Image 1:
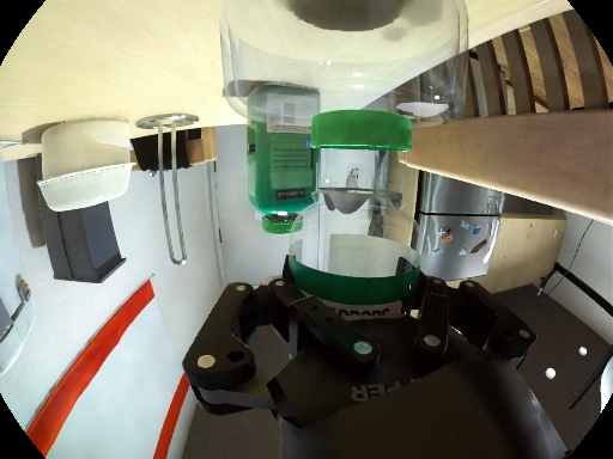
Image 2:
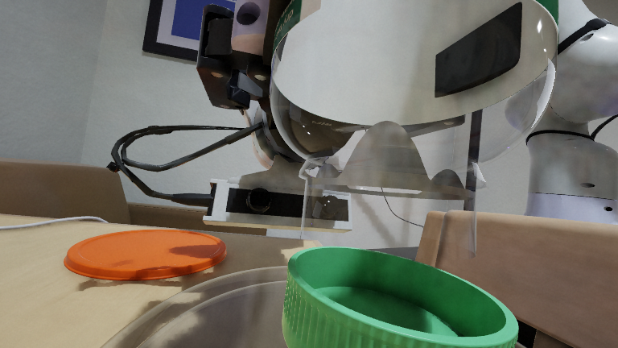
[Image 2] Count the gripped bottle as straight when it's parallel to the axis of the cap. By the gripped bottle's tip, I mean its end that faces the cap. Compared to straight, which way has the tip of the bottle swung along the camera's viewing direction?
Toward the camera

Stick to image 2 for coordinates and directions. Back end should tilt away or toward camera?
toward

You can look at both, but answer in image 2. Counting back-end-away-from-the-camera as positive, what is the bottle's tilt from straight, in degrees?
3 degrees

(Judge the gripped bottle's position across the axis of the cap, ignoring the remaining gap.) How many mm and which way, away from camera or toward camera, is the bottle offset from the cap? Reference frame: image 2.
3 mm away from the camera.

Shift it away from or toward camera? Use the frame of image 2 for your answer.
Toward

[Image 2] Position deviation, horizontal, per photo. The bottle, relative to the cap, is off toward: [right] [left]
Left

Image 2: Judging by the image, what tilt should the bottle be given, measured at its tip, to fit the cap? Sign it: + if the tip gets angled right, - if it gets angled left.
-3°
